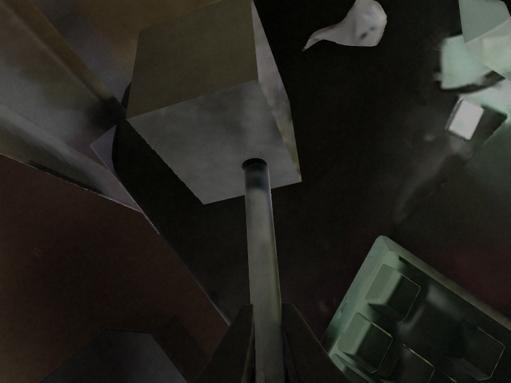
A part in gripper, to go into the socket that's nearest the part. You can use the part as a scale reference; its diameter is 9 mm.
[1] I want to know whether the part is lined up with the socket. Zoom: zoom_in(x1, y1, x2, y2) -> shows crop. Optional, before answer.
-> zoom_in(170, 130, 300, 260)
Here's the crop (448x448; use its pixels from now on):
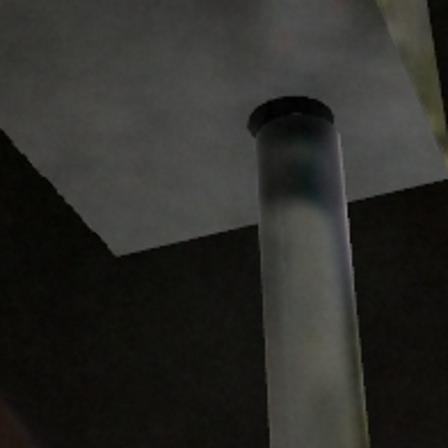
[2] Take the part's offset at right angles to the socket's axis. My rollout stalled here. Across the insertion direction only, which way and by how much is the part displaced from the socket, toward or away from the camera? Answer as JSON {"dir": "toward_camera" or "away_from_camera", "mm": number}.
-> {"dir": "toward_camera", "mm": 4}
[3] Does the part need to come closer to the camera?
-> No.
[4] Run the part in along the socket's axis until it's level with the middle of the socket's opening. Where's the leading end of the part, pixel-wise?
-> [294, 102]
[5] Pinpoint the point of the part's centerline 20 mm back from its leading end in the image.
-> [307, 286]
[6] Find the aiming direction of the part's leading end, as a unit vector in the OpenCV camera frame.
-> [-0.06, -0.84, 0.54]
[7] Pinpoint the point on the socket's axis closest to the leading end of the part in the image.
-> [292, 145]
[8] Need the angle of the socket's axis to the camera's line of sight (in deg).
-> 54
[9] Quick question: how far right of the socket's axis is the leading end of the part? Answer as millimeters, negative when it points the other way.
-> +1
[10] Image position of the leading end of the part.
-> [296, 124]
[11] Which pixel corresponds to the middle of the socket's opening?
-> [291, 122]
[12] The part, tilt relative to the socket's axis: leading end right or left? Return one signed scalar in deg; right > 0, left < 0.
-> 0
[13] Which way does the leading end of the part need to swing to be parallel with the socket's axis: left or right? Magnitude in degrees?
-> 0°
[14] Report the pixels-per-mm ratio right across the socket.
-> 9.0
